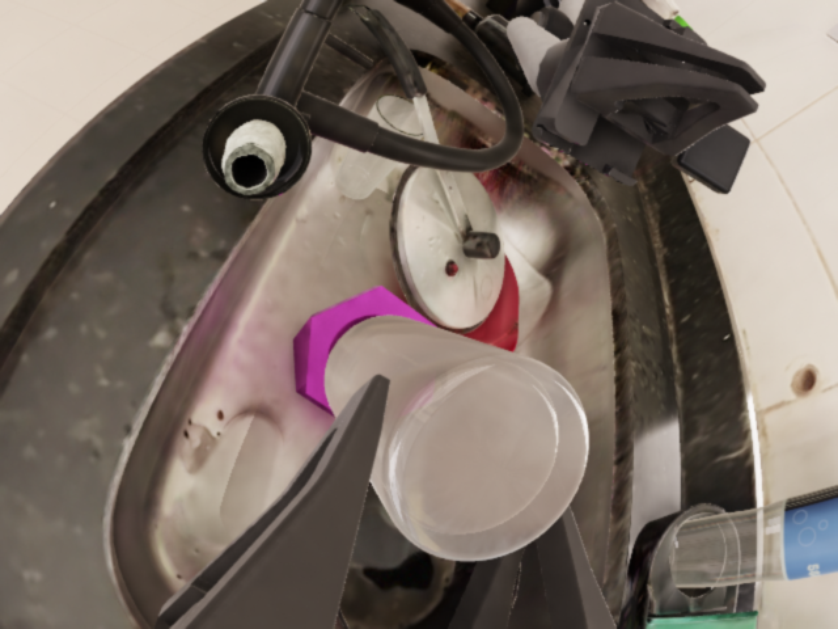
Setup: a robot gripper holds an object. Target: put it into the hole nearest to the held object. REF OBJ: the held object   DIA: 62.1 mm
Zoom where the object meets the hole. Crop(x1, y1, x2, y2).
crop(260, 260, 560, 560)
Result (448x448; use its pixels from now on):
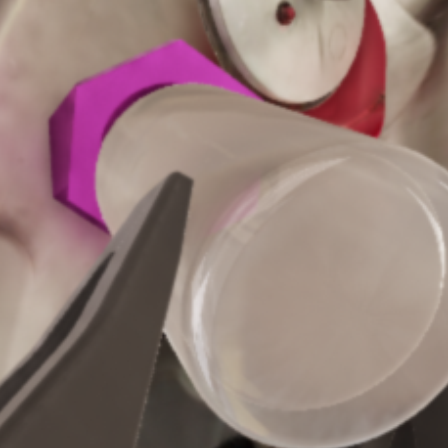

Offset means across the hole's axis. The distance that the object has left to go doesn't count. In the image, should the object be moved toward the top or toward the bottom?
Bottom

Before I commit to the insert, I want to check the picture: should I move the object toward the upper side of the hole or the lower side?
Move it toward the lower side in the picture.
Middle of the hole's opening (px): (169, 152)
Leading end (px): (191, 179)
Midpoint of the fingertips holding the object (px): (300, 254)
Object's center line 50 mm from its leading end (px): (229, 220)
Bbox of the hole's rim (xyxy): [100, 83, 237, 219]
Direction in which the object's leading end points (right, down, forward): [-0.25, -0.05, 0.97]
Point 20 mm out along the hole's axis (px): (176, 159)
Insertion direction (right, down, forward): [-0.25, -0.06, 0.97]
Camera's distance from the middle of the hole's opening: 30.1 cm

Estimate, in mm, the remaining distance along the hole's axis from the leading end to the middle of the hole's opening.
Unclear from nearly end-on: probably 89 to 120 mm. A look from the side would help.
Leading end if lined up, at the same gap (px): (213, 203)
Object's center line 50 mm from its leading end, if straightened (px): (228, 221)
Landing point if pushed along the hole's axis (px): (154, 135)
